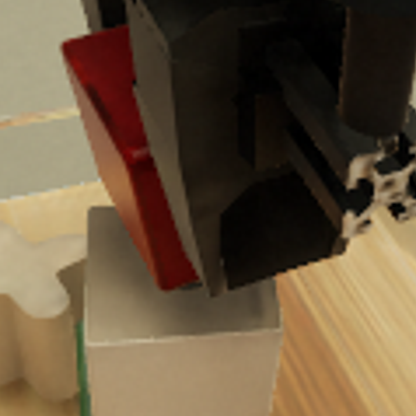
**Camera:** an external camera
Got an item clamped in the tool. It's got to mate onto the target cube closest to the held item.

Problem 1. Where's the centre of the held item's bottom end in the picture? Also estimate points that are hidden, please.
[218, 204]

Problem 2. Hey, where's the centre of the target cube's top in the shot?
[182, 264]

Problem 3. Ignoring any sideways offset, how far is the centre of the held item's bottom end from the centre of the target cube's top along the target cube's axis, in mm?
5 mm

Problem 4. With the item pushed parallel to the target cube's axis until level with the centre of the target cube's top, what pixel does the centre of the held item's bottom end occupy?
[217, 228]

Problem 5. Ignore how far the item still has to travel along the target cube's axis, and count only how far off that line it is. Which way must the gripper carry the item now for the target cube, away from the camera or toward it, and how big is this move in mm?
Toward the camera, 9 mm.

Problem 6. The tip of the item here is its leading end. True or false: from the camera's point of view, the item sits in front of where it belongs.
False

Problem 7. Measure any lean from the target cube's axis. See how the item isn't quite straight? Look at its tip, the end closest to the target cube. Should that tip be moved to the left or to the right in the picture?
Left

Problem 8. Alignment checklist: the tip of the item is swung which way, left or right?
right

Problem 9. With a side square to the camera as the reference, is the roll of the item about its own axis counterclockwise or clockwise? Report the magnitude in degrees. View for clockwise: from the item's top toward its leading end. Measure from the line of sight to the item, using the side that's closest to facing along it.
16° counterclockwise

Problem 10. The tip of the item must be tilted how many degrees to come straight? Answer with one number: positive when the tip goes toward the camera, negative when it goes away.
+4°

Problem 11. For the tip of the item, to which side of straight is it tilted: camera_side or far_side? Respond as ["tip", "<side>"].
["tip", "far_side"]

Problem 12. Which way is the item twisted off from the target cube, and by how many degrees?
Counterclockwise, 17°

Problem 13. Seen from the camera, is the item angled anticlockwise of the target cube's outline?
Yes
